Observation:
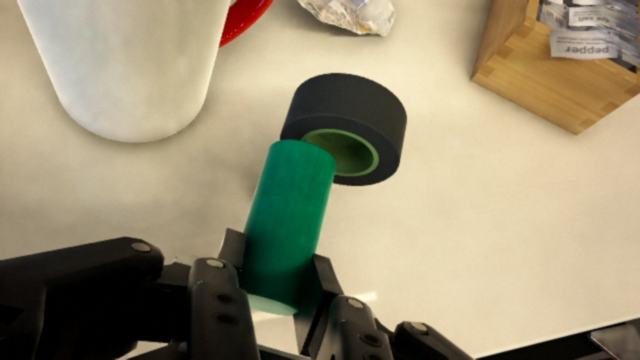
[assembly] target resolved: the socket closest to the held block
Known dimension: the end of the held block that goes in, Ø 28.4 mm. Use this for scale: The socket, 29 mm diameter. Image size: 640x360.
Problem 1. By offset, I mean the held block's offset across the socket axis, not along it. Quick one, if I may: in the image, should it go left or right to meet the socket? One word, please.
right

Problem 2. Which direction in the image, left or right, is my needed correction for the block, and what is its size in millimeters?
Right, 14 mm

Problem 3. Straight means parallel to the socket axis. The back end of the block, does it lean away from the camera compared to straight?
Yes

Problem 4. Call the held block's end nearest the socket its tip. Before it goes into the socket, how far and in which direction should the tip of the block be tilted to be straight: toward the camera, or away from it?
4° away from the camera
